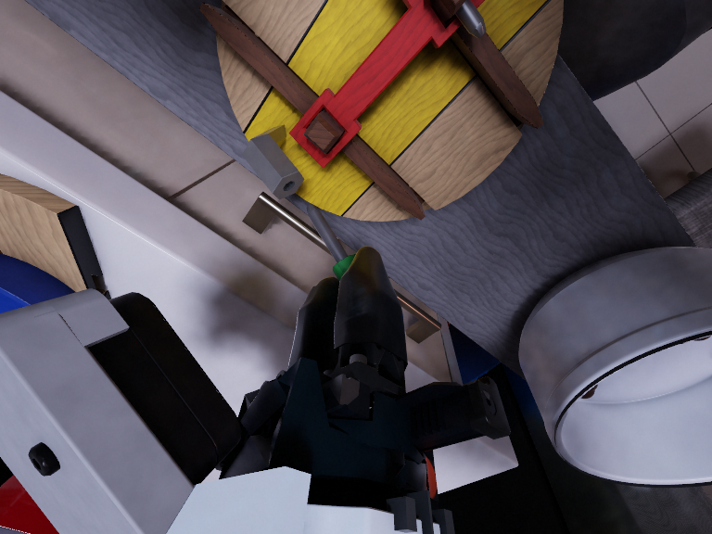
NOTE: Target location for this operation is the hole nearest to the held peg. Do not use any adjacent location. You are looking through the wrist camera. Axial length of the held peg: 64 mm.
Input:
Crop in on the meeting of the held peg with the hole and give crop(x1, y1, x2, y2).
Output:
crop(250, 140, 360, 250)
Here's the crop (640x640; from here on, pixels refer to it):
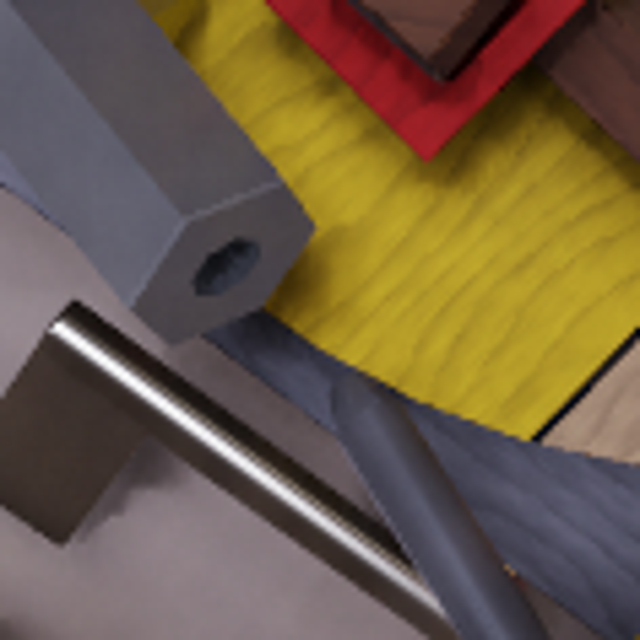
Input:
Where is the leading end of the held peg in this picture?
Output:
(344,383)
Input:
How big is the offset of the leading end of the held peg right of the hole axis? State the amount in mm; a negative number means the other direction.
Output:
2
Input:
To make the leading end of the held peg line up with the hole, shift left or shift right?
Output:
Left
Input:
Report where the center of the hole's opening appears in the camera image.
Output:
(226,268)
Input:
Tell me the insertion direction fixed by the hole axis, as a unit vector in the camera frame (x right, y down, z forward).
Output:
[-0.62, -0.77, 0.16]
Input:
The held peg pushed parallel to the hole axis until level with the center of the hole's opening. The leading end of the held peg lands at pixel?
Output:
(242,257)
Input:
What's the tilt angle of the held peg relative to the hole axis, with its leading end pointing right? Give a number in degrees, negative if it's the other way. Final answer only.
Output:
6.5
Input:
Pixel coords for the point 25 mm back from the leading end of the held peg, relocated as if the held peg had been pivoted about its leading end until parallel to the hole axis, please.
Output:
(500,574)
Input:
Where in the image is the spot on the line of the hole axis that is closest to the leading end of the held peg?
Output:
(329,394)
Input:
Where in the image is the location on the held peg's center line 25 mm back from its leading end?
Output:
(475,590)
